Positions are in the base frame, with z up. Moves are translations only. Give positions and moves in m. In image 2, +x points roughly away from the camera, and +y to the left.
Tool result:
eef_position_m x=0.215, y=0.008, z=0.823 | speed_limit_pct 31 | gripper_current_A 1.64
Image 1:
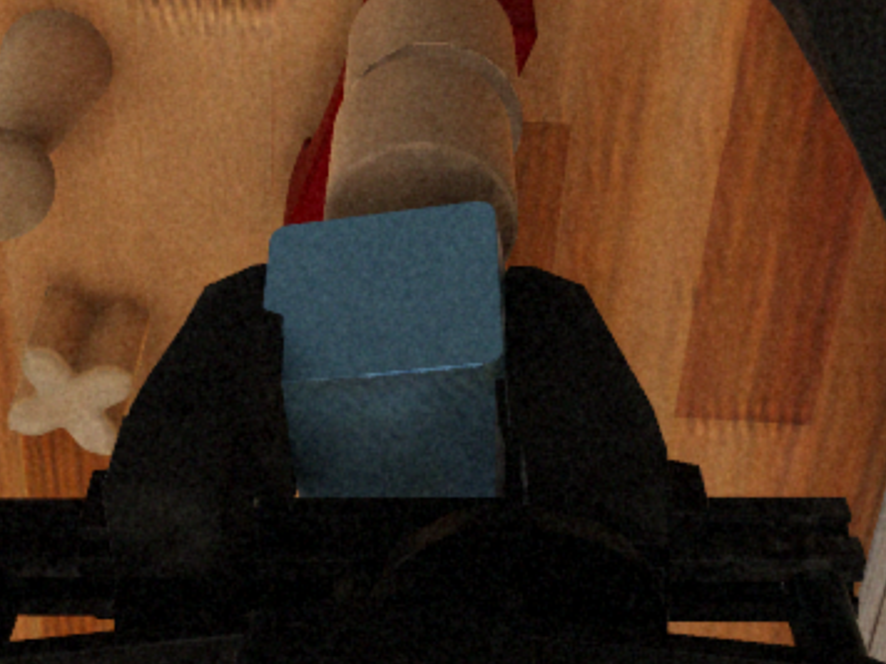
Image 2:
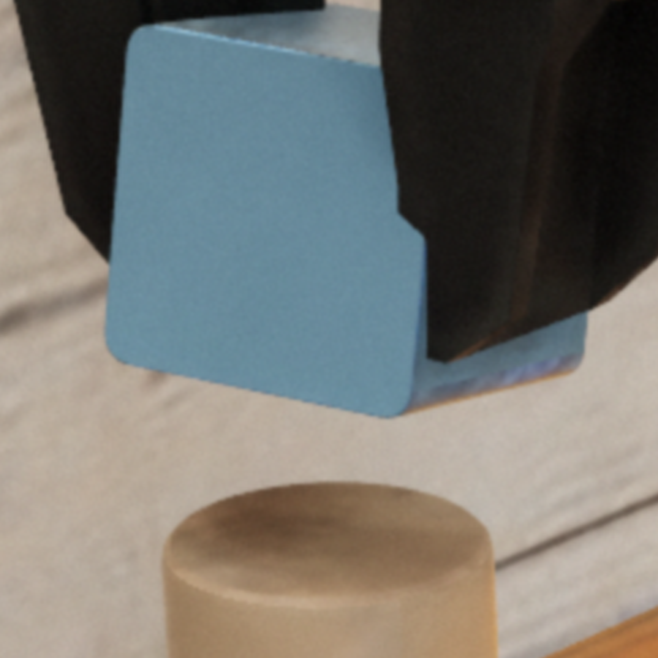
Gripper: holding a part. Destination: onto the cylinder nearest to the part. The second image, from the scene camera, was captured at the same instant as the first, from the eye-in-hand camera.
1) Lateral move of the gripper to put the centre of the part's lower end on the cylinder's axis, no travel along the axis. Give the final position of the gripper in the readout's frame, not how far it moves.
x=0.217, y=0.010, z=0.823
